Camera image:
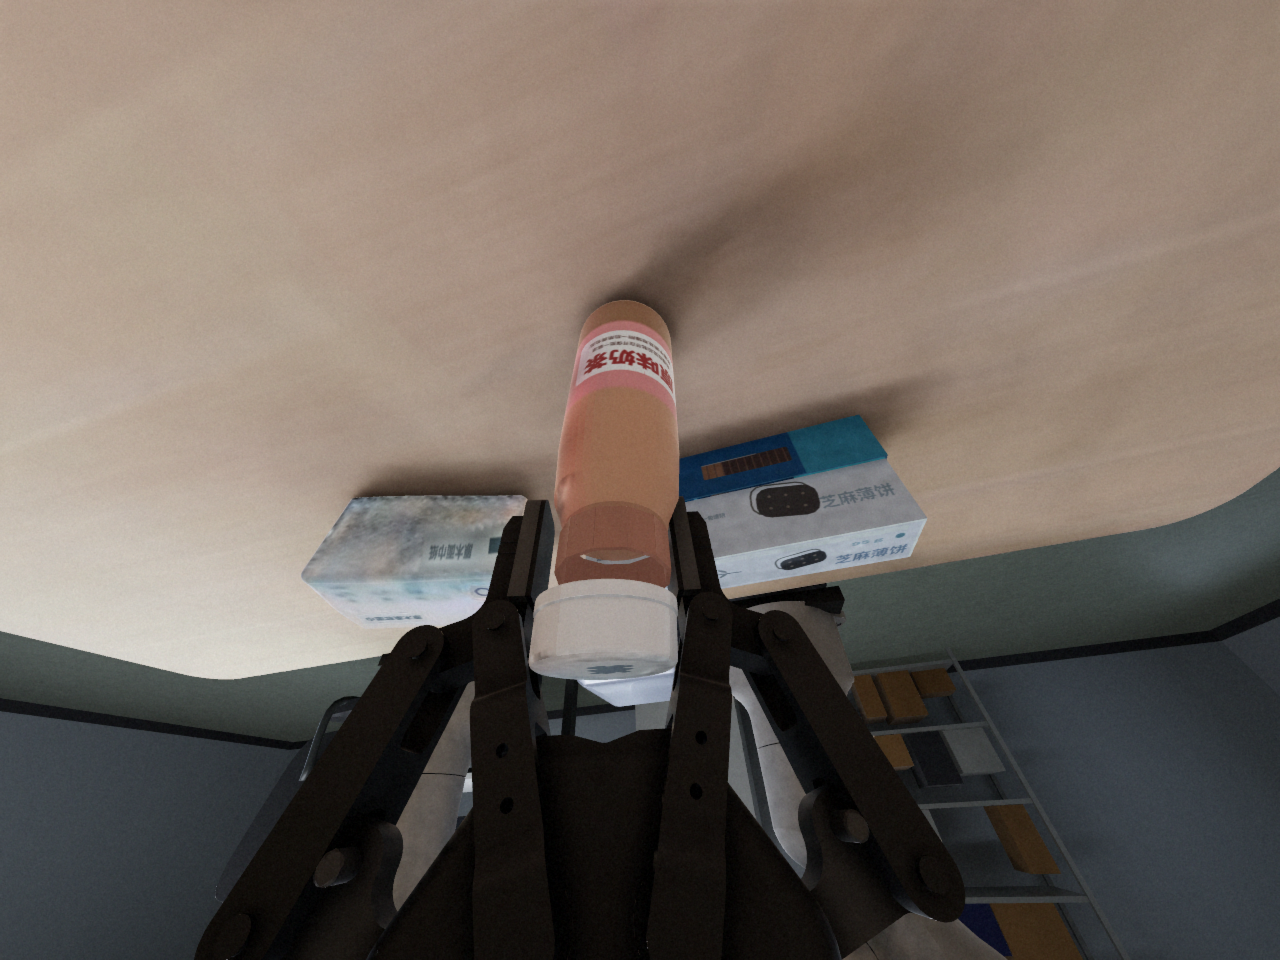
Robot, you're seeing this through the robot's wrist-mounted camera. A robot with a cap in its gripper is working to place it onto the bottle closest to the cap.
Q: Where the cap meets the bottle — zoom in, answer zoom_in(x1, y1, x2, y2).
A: zoom_in(460, 480, 730, 750)
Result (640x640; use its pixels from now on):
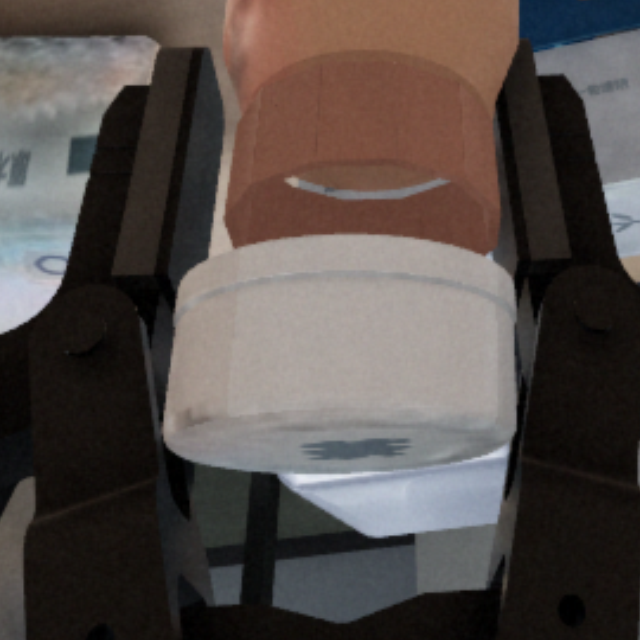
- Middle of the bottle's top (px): (364,235)
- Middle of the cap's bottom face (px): (348,294)
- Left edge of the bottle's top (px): (223,235)
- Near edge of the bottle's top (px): (366,158)
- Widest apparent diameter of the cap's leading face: 335 px
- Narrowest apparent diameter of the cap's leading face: 107 px
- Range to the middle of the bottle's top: 11.6 cm
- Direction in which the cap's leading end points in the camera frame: [-0.03, -0.81, 0.58]
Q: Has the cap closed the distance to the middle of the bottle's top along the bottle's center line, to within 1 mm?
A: No
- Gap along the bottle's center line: 6.6 mm
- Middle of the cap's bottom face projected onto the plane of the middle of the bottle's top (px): (349,245)
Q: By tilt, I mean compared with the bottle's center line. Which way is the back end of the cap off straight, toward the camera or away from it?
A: Away from the camera, by 7°.
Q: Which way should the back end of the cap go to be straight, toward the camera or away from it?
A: Toward the camera, by 7°.
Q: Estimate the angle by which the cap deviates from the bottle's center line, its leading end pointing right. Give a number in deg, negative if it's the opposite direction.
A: 0
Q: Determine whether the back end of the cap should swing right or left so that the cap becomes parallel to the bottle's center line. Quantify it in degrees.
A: 0°
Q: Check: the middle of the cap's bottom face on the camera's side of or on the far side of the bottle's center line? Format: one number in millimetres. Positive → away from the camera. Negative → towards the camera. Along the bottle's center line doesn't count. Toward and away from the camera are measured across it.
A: 2.6
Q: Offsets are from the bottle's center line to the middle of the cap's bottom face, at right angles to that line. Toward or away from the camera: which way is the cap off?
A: Away from the camera
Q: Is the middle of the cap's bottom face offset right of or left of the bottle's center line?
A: Left
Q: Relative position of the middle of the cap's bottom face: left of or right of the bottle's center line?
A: Left
